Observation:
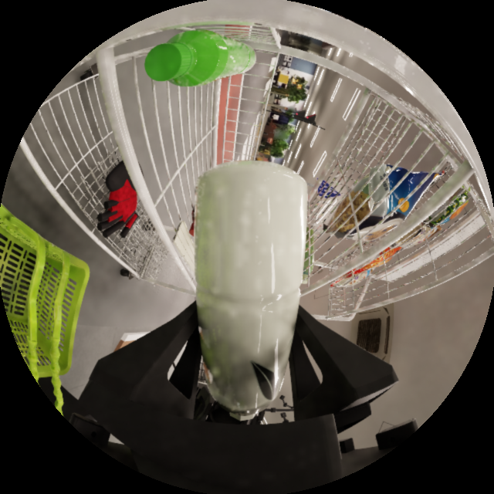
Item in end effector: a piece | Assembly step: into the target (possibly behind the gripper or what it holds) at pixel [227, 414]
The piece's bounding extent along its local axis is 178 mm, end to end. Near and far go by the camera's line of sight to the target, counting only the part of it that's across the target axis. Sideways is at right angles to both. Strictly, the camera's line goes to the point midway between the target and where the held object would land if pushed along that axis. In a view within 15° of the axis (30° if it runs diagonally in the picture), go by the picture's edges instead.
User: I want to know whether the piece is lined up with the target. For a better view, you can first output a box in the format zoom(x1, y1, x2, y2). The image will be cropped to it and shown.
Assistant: zoom(190, 340, 310, 460)
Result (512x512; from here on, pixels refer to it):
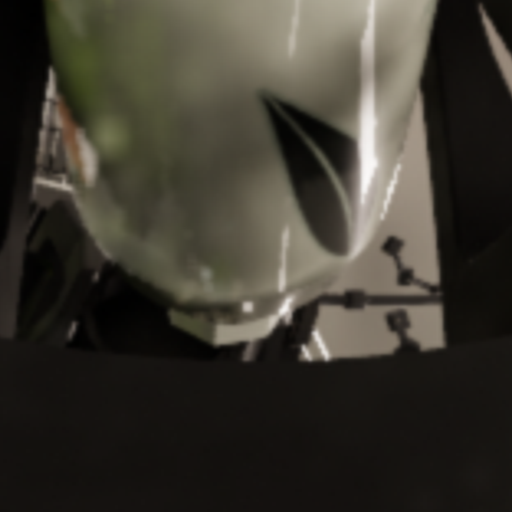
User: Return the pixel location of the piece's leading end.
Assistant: x=226, y=295
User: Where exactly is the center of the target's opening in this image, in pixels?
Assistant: x=161, y=318
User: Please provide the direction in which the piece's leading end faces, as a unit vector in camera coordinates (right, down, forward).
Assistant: [-0.03, 0.99, 0.13]
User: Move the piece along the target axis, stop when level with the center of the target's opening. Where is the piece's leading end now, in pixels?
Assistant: x=219, y=305
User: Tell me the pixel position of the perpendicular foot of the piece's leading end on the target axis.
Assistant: x=167, y=309
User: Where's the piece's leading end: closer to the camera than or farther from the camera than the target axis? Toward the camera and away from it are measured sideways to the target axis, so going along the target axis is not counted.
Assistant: Farther
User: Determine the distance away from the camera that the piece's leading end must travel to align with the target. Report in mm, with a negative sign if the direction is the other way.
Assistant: -9.5
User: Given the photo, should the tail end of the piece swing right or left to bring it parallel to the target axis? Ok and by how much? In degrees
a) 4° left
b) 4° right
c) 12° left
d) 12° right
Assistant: d
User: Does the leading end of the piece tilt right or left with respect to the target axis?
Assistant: Right
